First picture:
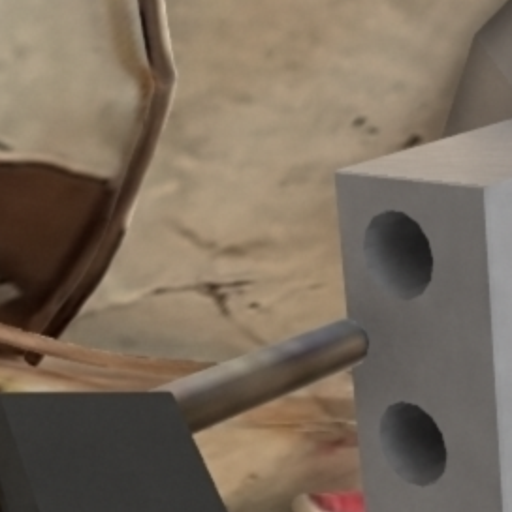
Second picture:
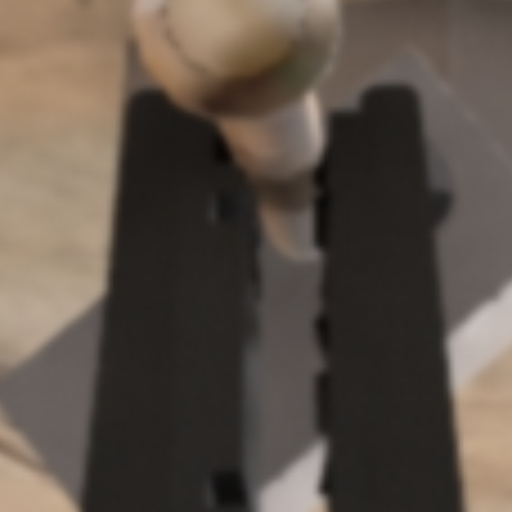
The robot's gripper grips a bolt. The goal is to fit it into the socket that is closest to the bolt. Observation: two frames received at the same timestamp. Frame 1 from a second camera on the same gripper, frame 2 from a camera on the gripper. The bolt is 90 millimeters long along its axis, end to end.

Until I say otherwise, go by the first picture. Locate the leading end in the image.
(354, 339)

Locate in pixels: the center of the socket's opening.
(397, 255)

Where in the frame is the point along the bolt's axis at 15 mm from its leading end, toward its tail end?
(267, 374)

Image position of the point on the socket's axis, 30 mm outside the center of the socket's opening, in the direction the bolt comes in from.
(200, 330)

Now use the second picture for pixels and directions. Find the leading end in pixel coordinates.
(304, 229)

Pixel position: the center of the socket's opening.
(393, 187)

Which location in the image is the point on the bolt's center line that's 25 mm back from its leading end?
(293, 192)

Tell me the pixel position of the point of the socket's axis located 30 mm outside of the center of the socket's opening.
(351, 126)

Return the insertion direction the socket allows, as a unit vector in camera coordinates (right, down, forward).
[0.01, 0.19, 0.98]

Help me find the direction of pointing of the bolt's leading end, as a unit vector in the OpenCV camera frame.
[-0.10, 0.16, 0.98]

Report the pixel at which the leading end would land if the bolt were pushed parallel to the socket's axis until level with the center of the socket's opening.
(317, 240)

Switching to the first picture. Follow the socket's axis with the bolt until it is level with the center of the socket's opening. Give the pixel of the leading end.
(398, 320)

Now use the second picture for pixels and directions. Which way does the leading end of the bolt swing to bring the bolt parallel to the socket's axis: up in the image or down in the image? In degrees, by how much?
1° down

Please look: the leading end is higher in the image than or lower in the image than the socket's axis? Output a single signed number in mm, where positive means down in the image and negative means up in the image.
5

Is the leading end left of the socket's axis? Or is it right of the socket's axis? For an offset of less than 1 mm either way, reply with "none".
Left

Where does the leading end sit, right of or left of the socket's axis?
Left

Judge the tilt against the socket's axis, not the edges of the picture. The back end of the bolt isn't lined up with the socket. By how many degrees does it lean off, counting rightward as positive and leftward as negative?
+6°

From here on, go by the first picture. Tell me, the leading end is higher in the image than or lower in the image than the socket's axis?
Lower

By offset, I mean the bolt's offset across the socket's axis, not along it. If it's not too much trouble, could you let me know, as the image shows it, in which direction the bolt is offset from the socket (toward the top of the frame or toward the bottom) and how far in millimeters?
Toward the bottom of the frame, 7 mm

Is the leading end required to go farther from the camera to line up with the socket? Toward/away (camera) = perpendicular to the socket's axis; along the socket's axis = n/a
No

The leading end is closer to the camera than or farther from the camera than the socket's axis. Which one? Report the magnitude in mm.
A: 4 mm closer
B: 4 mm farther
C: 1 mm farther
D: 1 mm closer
B
